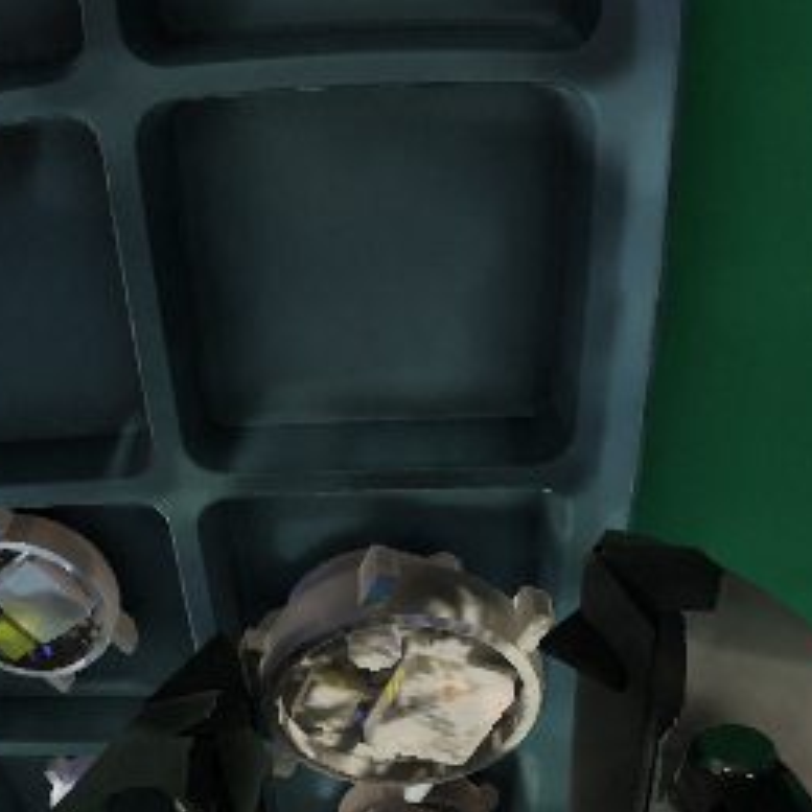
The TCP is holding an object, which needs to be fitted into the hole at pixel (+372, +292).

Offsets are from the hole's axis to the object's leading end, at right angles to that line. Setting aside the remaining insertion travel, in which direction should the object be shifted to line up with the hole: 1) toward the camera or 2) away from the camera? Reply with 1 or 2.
1

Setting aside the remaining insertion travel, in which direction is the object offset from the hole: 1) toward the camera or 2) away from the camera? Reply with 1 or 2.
2

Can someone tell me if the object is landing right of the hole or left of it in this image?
It's landing right of it.

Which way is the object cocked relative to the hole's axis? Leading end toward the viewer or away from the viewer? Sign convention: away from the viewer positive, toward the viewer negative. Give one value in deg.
-5

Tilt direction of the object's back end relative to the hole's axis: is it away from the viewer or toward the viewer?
away
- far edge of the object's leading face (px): [400, 734]
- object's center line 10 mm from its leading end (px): [402, 712]
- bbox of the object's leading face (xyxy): [266, 556, 533, 734]
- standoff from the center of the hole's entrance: 39 mm
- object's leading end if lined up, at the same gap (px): [372, 424]
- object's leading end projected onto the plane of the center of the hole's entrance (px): [394, 491]
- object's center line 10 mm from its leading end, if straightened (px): [401, 708]
